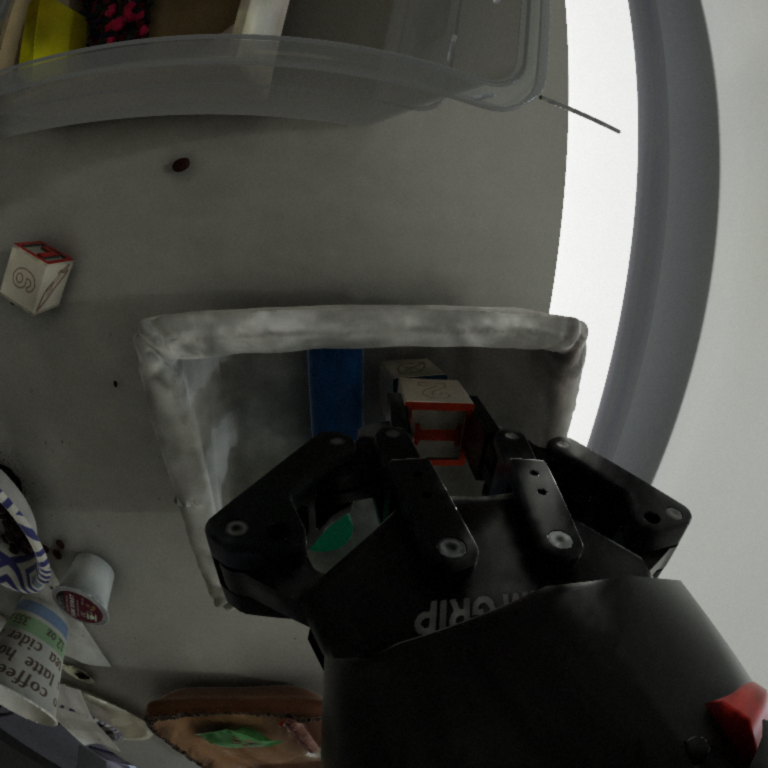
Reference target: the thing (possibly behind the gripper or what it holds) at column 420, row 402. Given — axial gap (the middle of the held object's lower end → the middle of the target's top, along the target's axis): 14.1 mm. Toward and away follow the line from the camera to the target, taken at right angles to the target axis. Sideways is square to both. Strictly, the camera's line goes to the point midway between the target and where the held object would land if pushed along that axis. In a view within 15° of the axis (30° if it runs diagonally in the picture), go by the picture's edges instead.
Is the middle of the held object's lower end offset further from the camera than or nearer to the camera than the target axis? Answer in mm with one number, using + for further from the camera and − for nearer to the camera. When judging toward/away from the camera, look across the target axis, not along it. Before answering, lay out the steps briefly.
Leading end at (425, 407), target at (420, 402)
Gap along the axis ≈ 14.1 mm
Pushed straight on, it lands at (416, 396)
Its miss has a component of 7.1 px nearer to the camera
Scale that way ≈ 1.65 px/mm
Offset = 7.1 / 1.65 = 4.3 mm
So: -4.3
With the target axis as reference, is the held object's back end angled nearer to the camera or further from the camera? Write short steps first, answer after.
Leading end at (425, 407)
20 mm back along its center line: (432, 426)
If it were straight, that would be at (441, 426)
The difference has a component of 5.1 px nearer to the camera
At about 1.85 px/mm, that's 5.1 / 1.85 = 2.8 mm
Its back end leans asin(2.8 / 20) = 8° that way, so its leading end points further from the camera
So: Nearer
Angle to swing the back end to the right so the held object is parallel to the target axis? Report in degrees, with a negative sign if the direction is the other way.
9
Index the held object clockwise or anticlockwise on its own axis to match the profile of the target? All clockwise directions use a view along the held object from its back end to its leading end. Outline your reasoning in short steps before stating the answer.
Across its leading end, its midline runs from (396, 406) to (454, 408)
Matched to the target, that would run from (396, 408) to (455, 406)
So it's rolled about 3° clockwise
So: Anticlockwise
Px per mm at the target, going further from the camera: 1.6
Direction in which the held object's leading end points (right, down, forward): [-0.04, -0.35, 0.94]
